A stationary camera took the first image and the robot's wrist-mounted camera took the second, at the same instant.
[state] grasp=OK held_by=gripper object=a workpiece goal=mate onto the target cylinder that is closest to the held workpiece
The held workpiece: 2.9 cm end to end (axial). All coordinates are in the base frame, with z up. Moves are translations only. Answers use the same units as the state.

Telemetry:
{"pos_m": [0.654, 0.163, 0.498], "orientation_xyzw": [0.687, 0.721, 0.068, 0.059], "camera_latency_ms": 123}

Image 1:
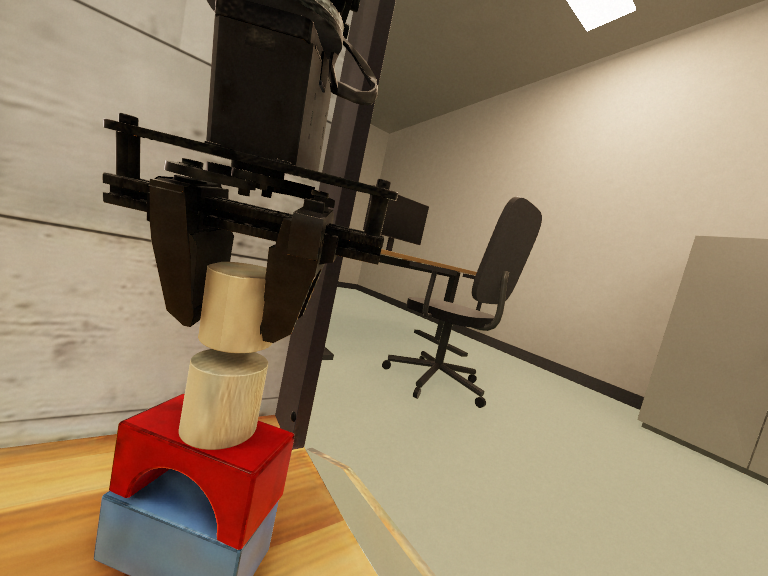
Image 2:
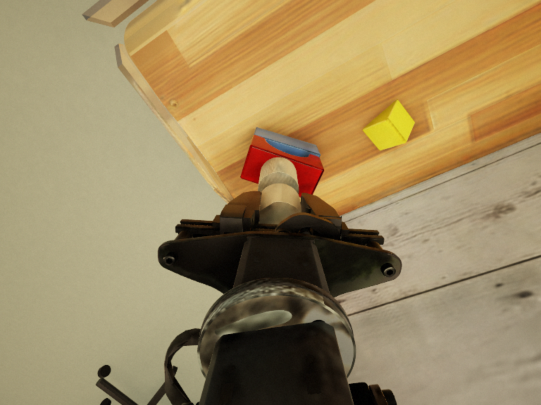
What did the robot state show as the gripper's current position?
[0.654, 0.163, 0.498]
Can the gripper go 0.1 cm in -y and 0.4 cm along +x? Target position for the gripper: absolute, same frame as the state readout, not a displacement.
[0.658, 0.162, 0.498]
